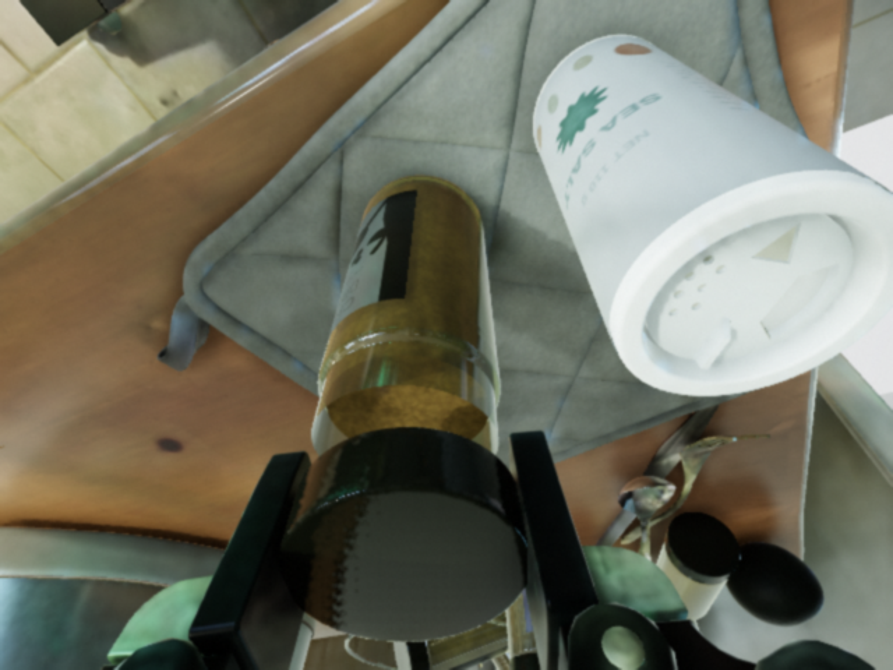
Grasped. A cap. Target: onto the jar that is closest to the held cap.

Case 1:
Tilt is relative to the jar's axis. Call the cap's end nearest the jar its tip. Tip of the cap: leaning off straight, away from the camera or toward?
Away
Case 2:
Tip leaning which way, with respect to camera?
Away from the camera.
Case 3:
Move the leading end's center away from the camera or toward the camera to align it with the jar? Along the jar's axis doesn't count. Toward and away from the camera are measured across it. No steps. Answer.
toward
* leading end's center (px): (409, 510)
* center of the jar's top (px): (408, 412)
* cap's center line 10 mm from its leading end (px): (407, 557)
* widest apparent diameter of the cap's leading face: 223 px
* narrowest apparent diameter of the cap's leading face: 151 px
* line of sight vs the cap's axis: 51°
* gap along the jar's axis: 21.8 mm
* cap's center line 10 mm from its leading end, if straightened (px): (406, 563)
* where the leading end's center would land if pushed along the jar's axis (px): (415, 420)
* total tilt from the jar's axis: 14°
